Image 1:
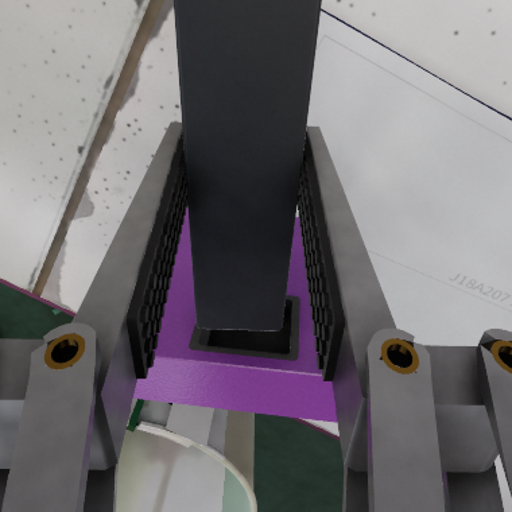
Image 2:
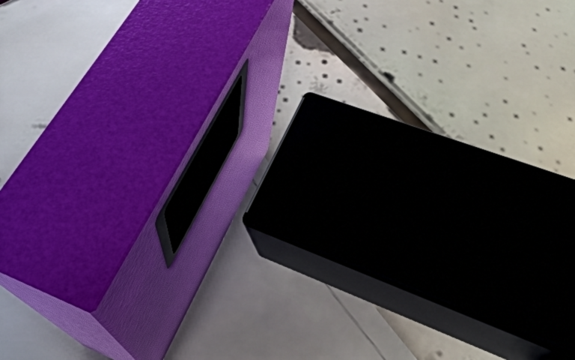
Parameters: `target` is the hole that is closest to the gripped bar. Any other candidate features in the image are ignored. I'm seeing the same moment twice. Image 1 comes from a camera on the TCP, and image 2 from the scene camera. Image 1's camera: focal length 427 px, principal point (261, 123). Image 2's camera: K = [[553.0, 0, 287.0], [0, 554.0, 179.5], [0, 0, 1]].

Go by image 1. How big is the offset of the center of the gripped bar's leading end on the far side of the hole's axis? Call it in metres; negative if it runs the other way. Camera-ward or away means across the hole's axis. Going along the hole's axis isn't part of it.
-0.007
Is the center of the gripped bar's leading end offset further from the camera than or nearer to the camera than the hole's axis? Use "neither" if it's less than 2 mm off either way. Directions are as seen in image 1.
nearer
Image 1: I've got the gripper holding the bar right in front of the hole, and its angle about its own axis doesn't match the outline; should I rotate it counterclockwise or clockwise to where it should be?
Rotate it 6° clockwise.
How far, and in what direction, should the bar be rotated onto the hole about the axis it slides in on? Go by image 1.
6 degrees clockwise
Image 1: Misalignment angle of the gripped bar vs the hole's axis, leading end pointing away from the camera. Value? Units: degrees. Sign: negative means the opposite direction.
+10
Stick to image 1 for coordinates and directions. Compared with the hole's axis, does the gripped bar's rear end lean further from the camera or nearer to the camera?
nearer
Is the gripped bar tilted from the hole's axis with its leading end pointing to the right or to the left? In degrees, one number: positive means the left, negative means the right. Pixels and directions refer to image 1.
+1
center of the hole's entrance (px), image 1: (247, 321)
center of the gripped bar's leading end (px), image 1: (240, 303)
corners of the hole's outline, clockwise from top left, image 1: (212, 292), (292, 300), (289, 354), (197, 344)
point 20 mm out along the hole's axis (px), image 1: (248, 287)
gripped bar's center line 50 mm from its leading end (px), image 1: (242, 220)
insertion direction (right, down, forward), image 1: [-0.02, 0.92, 0.39]
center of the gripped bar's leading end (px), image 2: (279, 175)
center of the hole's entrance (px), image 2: (206, 167)
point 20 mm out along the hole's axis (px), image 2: (279, 198)
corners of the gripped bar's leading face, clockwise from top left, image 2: (305, 87), (311, 140), (255, 255), (238, 220)
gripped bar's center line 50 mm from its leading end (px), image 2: (487, 253)
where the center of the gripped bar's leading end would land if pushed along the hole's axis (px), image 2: (210, 145)
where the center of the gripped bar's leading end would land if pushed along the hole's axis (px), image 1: (240, 333)
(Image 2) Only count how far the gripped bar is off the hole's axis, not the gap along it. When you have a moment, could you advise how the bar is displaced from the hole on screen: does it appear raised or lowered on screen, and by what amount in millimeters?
Raised, 5 mm
